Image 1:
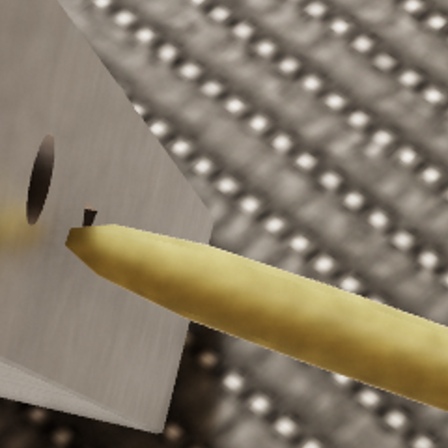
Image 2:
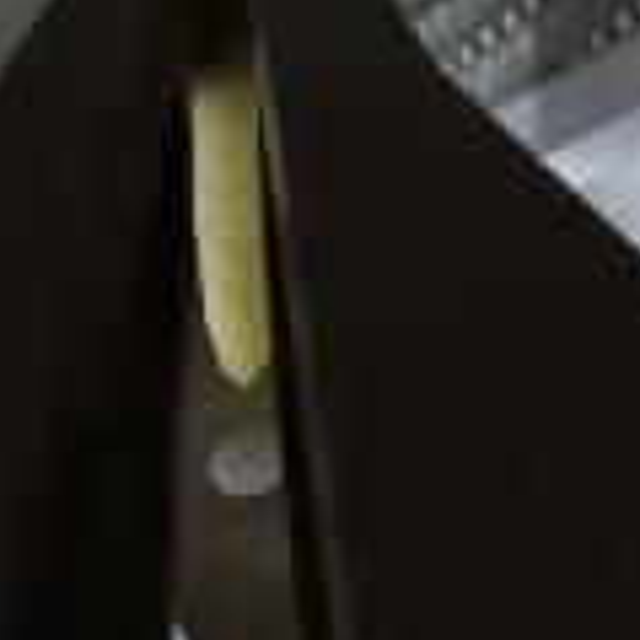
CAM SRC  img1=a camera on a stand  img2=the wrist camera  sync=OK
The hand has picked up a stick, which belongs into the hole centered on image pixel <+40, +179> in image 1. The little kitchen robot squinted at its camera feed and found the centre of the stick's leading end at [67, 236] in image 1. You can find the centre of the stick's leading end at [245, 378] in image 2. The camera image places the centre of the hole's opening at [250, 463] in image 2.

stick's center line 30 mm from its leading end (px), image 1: [426, 362]
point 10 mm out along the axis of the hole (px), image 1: [170, 207]
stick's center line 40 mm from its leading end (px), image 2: [226, 77]
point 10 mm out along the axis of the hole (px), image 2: [250, 434]
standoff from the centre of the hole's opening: 1 mm
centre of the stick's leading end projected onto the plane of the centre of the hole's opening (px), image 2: [245, 383]
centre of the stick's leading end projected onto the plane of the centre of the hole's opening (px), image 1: [51, 233]

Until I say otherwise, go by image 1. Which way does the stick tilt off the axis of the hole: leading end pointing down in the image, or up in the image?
up

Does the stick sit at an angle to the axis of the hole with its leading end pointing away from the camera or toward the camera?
toward

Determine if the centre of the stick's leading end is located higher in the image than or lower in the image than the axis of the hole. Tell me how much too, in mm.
lower, 4 mm

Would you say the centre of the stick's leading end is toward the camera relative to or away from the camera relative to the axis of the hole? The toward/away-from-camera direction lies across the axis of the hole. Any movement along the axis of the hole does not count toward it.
away

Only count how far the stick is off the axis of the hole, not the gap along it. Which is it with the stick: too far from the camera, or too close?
Too far from the camera, 6 mm.
